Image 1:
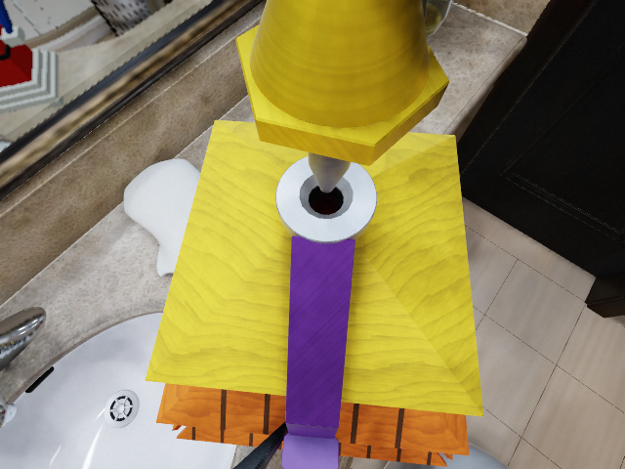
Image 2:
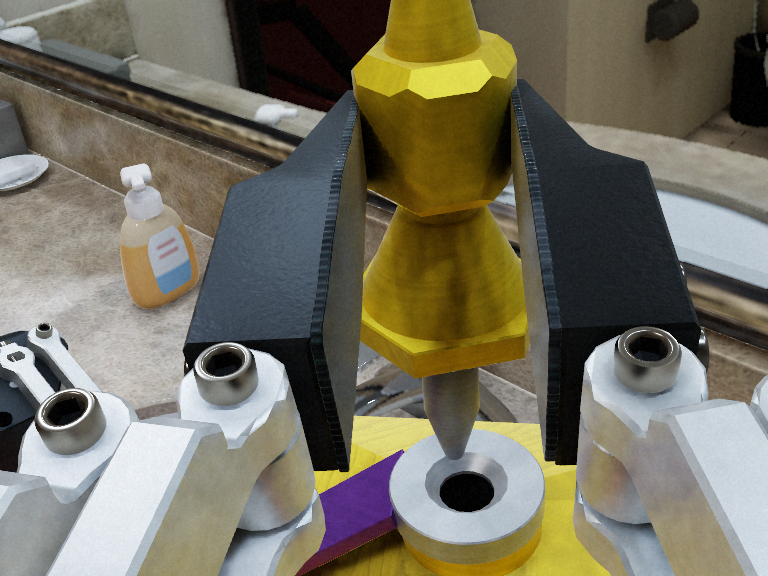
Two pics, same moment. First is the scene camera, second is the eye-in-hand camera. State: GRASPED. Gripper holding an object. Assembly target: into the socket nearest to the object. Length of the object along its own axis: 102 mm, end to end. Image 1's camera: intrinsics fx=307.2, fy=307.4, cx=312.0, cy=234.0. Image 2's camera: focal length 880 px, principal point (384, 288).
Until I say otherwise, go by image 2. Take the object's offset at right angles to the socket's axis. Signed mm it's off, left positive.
1.9 mm
